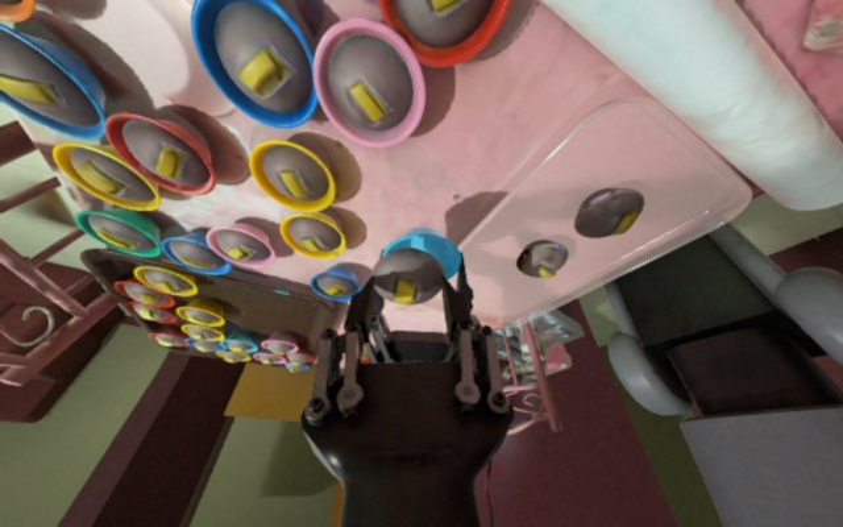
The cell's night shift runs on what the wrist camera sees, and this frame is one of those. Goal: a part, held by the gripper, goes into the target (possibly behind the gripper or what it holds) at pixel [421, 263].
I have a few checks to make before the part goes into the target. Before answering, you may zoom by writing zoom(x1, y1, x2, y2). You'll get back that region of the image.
zoom(300, 160, 460, 320)
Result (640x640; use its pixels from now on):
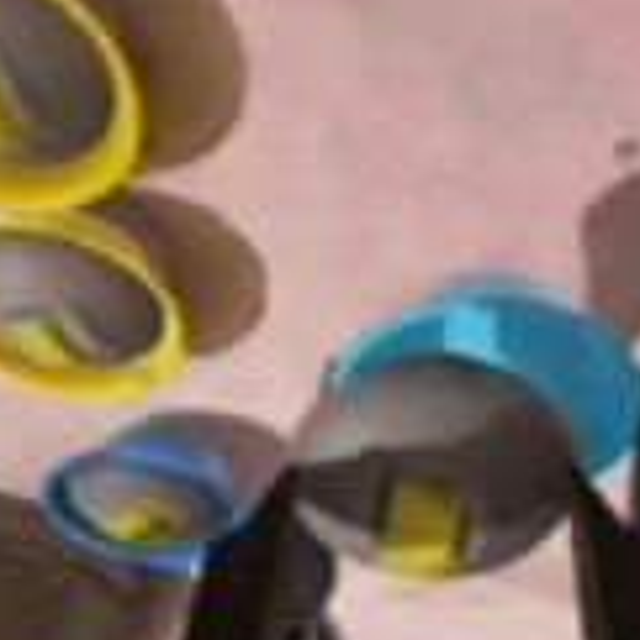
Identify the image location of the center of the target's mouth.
(487, 413)
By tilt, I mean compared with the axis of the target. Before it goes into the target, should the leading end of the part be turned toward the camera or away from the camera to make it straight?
toward
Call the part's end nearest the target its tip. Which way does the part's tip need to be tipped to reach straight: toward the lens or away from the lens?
Toward the lens, by 12.7°.
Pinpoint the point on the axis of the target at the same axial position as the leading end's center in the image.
(486, 444)
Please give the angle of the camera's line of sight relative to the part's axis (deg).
39.4
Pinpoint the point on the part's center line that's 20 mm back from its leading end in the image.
(435, 482)
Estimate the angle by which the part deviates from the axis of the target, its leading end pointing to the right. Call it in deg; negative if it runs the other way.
-3.2
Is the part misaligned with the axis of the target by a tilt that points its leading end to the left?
yes
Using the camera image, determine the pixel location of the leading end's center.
(435, 422)
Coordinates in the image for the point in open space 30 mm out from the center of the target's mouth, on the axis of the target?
(484, 519)
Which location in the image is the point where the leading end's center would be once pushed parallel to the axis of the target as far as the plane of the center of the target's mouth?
(438, 391)
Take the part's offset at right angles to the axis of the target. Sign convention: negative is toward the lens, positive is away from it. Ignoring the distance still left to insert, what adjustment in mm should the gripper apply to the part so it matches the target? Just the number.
7.4
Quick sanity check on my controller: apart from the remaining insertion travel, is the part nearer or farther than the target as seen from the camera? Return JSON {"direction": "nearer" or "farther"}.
{"direction": "nearer"}
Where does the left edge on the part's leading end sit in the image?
(341, 421)
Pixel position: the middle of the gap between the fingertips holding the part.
(436, 466)
